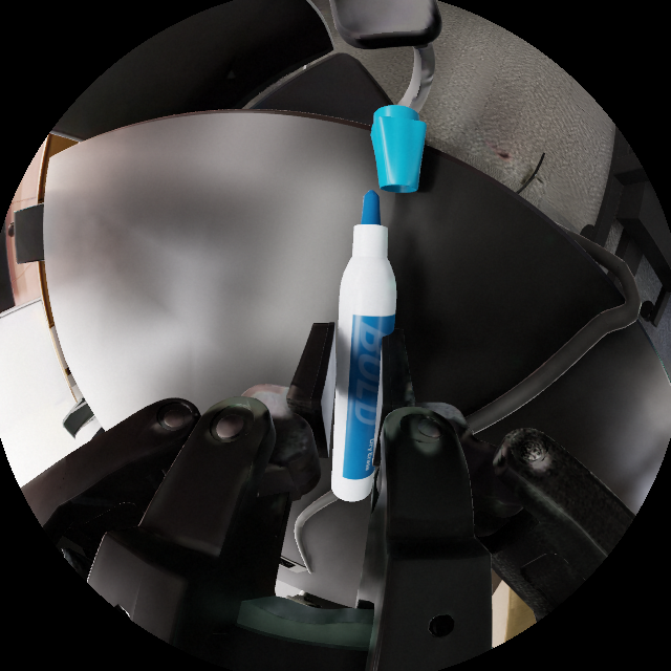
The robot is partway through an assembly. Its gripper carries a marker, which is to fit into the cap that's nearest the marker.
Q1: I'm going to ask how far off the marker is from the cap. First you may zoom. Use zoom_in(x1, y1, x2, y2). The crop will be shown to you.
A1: zoom_in(290, 150, 430, 290)
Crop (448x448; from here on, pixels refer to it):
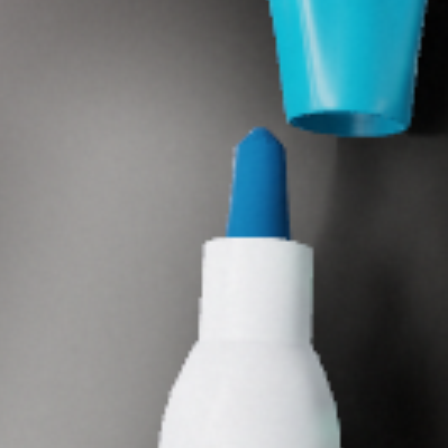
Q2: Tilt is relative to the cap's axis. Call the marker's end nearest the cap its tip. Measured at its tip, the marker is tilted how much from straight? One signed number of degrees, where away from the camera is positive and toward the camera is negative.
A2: +7°
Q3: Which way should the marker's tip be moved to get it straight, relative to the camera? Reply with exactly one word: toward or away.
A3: toward
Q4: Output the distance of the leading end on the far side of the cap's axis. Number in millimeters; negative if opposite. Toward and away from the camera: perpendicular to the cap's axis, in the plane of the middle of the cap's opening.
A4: -4.6
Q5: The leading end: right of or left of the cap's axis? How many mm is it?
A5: 8.5 mm left
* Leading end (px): (261, 130)
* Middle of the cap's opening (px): (348, 124)
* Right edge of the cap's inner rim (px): (403, 128)
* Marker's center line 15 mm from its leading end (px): (257, 278)
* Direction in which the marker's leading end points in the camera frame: [0.03, -0.96, -0.26]
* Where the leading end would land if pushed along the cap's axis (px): (261, 111)
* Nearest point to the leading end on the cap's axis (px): (348, 142)
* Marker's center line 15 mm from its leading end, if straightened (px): (259, 280)
